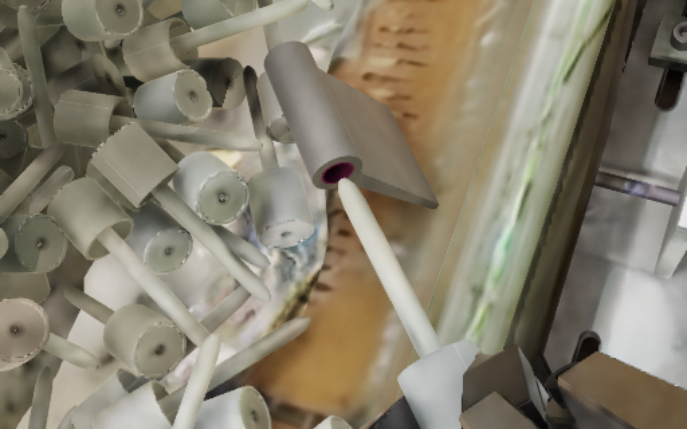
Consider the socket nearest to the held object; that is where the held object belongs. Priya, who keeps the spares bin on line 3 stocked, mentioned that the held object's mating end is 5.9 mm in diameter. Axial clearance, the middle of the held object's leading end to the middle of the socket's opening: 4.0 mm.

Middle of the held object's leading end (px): (342,179)
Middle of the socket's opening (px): (337,173)
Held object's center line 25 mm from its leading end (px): (383,259)
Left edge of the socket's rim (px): (323,179)
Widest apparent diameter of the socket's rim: 30 px
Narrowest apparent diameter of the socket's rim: 16 px
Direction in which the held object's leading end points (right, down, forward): [-0.40, -0.81, 0.43]
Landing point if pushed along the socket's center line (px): (336,167)
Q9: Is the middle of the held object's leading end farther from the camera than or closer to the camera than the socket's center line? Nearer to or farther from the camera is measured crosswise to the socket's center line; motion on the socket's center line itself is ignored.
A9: Closer
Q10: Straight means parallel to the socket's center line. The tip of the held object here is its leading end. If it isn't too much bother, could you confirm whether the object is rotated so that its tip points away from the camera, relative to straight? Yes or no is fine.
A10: No
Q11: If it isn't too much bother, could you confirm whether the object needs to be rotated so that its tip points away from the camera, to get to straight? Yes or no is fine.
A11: Yes
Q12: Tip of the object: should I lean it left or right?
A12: Right.
